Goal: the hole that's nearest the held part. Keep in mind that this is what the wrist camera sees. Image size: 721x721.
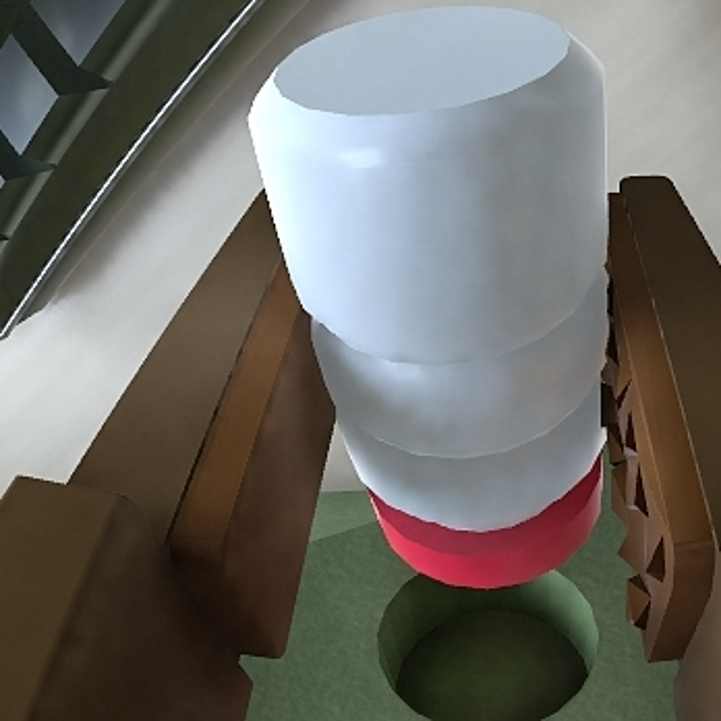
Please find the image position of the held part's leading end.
[489, 498]
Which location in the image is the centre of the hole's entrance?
[487, 636]
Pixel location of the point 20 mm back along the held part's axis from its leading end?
[464, 348]
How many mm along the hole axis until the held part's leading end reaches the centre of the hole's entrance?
18.7 mm
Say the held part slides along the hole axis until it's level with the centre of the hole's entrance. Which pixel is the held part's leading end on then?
[497, 597]
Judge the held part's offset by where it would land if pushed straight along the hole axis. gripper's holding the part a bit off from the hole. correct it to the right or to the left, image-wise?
to the left
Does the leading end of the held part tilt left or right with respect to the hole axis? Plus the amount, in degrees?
3 degrees right
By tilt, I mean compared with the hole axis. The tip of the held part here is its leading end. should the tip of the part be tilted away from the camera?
no
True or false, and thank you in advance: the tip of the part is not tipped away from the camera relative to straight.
False
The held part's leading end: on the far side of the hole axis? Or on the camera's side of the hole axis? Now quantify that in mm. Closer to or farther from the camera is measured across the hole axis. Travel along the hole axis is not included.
5.2 mm to the far side
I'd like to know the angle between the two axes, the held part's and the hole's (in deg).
5
